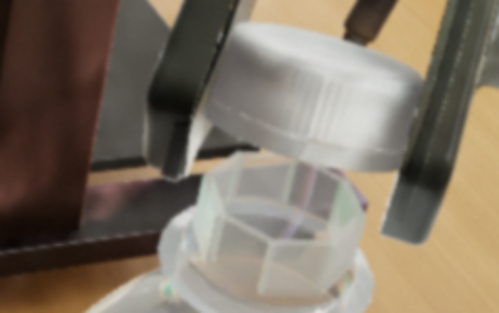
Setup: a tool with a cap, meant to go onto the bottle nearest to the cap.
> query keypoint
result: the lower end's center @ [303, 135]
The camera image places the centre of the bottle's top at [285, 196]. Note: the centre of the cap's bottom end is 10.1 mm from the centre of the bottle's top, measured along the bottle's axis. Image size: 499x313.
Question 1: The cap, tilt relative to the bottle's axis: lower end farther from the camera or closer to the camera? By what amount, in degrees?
17.6 degrees closer
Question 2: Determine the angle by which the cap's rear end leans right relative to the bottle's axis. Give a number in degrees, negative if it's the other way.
0.8
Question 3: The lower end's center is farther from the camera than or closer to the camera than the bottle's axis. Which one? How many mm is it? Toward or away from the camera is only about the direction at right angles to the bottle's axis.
0.3 mm farther
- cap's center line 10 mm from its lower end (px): [323, 65]
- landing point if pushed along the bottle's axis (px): [288, 196]
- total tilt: 17.6 degrees
